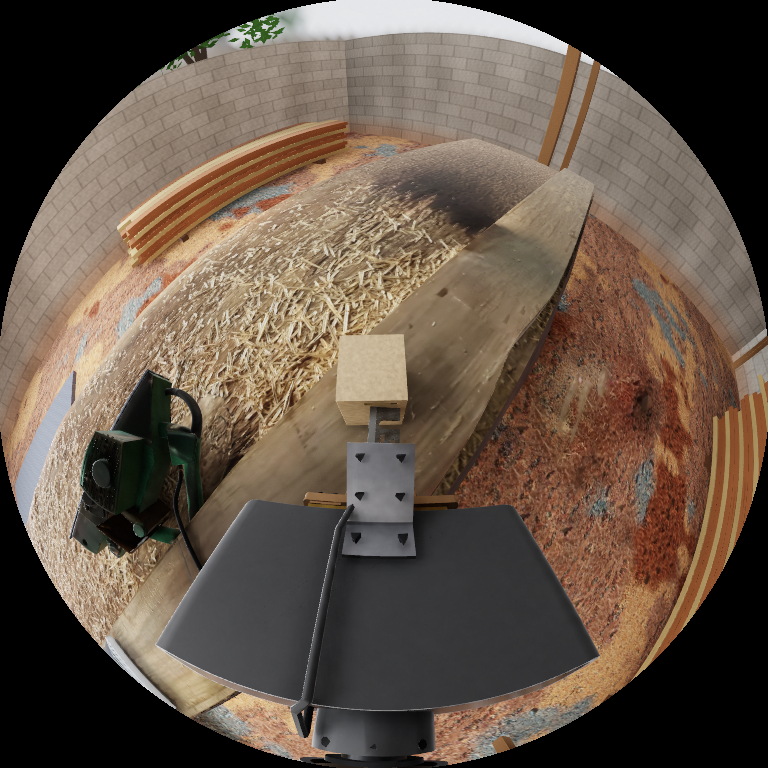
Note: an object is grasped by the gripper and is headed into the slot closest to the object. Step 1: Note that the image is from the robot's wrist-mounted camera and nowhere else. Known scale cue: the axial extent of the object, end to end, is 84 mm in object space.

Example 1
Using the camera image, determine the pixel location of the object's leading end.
(385, 407)
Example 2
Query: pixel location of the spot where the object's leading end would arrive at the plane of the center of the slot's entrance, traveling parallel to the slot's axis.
(385, 404)
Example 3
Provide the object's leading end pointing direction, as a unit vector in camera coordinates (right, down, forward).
[0.05, -0.89, 0.46]
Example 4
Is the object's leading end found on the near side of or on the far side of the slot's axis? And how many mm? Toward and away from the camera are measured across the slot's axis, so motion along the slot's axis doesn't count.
Unclear from this view: probably between 5.0 mm to the near side and 6.0 mm to the far side. A closer look or another angle would help.
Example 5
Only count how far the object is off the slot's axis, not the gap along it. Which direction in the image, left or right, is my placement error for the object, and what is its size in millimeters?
Right, 3.5 mm
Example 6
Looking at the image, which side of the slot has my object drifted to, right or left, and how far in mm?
Right, 3.5 mm
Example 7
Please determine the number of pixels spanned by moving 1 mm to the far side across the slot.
0.4
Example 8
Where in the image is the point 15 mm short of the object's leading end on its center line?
(384, 425)
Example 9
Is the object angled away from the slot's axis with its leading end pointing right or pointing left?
Right
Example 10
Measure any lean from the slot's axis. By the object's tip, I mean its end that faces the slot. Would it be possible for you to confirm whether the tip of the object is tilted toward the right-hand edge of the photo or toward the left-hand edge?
It is tilted toward the right-hand edge.
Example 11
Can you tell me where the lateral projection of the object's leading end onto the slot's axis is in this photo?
(380, 406)
